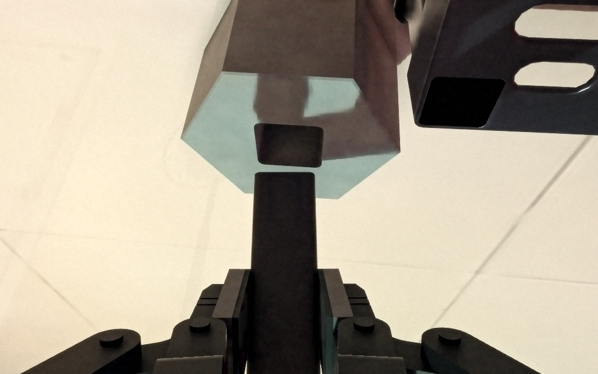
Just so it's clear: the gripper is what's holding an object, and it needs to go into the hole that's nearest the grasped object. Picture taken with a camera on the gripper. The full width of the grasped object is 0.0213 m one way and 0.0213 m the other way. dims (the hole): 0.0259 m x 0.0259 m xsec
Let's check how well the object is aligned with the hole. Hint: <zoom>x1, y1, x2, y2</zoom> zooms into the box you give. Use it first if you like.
<zoom>80, 14, 440, 374</zoom>
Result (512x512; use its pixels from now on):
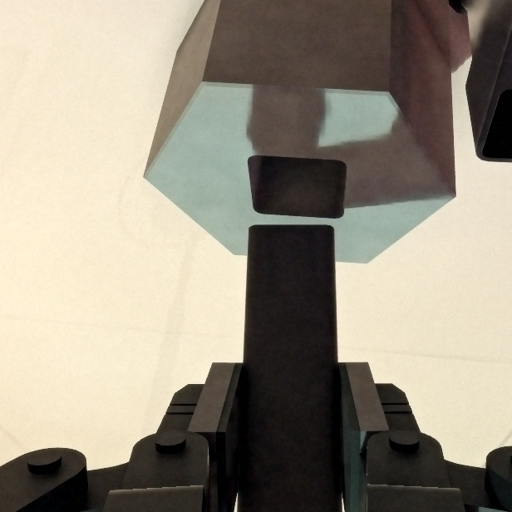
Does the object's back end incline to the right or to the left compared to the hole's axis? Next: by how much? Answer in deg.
5.4° right
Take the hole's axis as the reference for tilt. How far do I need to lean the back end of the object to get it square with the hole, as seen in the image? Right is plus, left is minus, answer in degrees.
-5.4°
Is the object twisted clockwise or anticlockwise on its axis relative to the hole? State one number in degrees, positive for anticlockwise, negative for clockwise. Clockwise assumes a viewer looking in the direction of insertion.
-1.4
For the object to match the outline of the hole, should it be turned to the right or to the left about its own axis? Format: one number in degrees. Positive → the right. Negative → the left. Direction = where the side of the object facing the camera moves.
-1.4
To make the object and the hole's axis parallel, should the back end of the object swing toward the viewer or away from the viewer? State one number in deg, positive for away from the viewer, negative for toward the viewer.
-3.8
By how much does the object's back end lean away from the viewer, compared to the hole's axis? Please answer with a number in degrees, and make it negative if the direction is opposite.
+3.8
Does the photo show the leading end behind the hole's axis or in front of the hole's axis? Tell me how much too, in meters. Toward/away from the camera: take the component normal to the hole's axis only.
0.0001 m behind
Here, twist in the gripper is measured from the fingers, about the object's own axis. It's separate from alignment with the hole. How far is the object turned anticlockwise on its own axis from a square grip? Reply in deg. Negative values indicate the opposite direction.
-0.1
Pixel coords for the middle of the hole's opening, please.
[297, 188]
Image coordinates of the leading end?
[291, 245]
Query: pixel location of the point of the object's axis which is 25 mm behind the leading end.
[291, 336]
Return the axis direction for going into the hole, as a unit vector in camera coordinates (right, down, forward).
[0.08, -0.84, 0.54]
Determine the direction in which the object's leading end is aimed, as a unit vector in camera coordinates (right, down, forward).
[-0.01, -0.88, 0.48]
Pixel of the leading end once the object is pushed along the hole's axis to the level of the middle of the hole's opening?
[297, 188]
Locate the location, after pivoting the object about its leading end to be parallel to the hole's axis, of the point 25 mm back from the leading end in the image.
[281, 332]
